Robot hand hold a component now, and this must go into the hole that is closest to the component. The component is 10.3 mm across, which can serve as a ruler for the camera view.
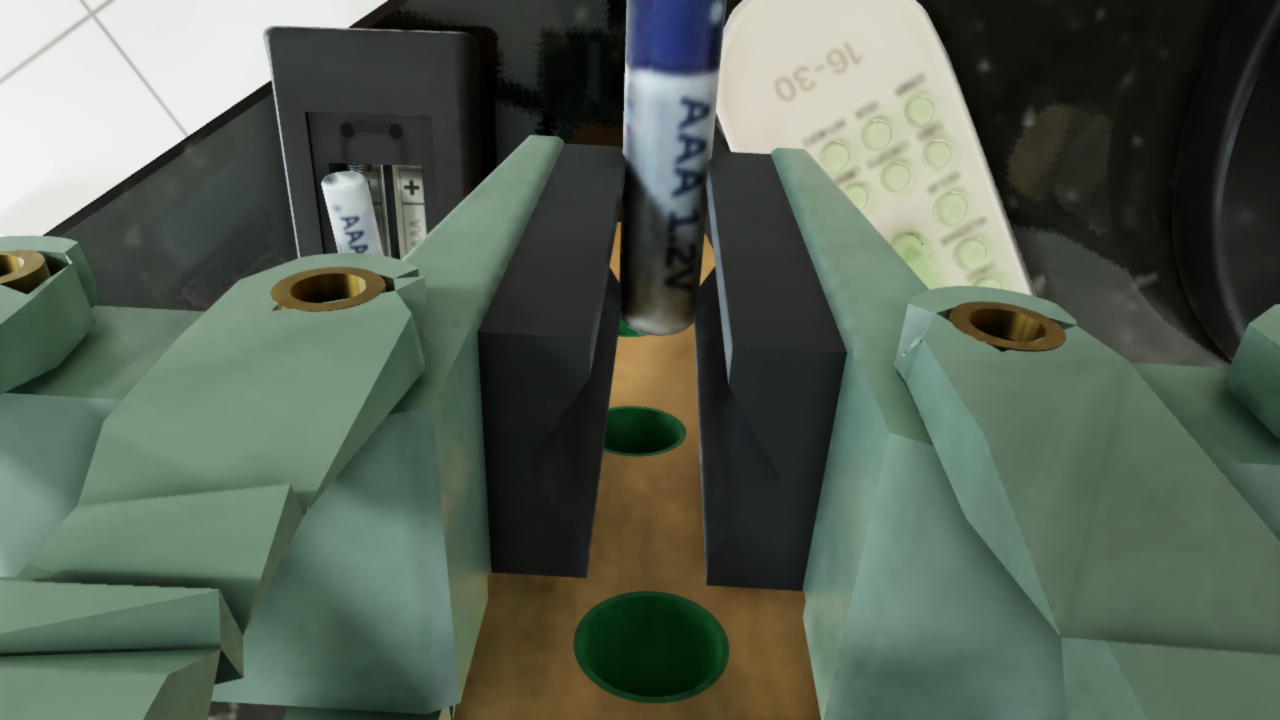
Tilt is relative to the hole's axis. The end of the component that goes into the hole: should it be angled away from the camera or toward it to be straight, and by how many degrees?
Toward the camera, 12°

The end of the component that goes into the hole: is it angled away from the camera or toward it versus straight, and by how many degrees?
Away from the camera, 12°

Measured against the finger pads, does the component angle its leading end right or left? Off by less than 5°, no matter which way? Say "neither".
neither

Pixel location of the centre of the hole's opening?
(634, 429)

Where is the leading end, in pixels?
(657, 318)

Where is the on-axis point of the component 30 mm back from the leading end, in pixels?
(671, 89)

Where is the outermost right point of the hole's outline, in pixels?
(681, 432)

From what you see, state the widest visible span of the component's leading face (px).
78 px

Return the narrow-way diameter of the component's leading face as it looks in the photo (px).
42 px

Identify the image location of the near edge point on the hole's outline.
(632, 453)

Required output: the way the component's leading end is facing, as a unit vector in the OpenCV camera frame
[-0.04, 0.81, 0.59]

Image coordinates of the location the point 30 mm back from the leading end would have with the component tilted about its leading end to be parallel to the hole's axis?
(670, 78)

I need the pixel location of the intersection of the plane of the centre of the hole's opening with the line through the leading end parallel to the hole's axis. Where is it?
(651, 429)

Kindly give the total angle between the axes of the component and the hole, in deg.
12°
